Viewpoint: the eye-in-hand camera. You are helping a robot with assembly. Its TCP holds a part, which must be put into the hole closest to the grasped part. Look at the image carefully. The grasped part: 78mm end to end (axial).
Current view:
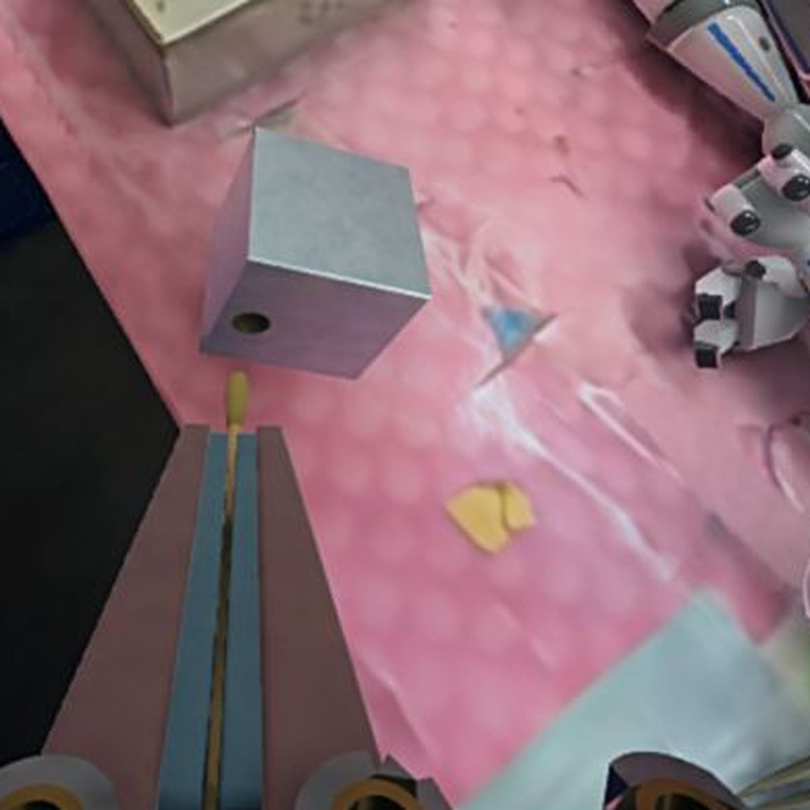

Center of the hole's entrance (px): (251, 323)
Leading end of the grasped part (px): (238, 374)
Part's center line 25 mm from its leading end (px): (230, 485)
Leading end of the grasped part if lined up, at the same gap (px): (248, 387)
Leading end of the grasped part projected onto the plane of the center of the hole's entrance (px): (242, 309)

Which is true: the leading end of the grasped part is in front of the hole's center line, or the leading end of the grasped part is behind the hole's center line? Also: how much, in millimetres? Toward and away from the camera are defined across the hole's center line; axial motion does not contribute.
In front, 5.7 mm

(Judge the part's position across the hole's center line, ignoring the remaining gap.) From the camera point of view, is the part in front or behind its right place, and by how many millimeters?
In front, 5.7 mm

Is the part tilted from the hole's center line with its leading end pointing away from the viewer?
Yes
